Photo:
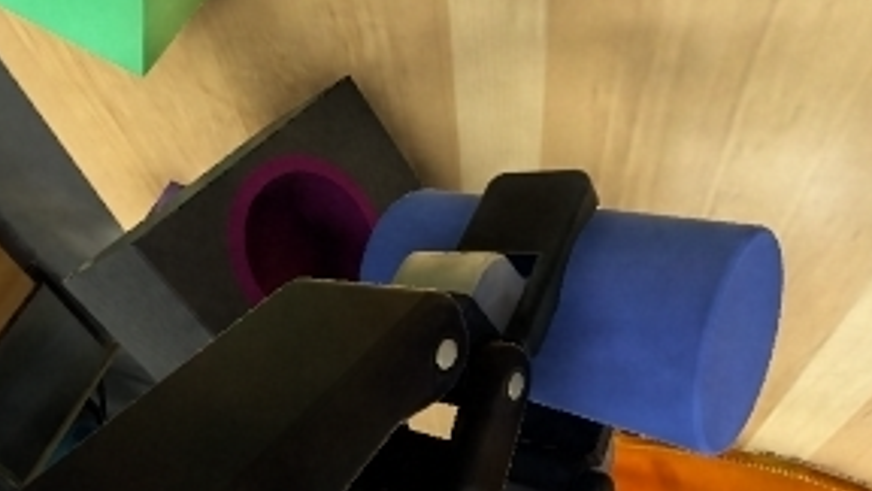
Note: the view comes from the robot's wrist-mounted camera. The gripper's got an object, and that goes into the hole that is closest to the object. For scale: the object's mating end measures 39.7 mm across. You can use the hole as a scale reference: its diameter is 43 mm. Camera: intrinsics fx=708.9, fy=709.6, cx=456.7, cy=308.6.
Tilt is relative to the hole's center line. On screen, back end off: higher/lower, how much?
Lower, 21°
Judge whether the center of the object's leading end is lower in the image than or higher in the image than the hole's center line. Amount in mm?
Lower, 14.2 mm
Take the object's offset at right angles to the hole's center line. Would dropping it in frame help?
No
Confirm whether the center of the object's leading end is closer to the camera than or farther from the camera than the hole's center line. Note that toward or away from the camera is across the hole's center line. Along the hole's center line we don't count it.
Closer
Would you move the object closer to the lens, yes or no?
No
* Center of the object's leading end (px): (418, 275)
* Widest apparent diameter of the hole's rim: 160 px
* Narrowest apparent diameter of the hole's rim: 126 px
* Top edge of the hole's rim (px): (289, 171)
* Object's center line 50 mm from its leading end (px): (612, 319)
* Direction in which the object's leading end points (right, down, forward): [-0.77, -0.20, 0.61]
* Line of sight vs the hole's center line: 37°
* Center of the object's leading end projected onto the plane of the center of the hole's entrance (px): (319, 302)
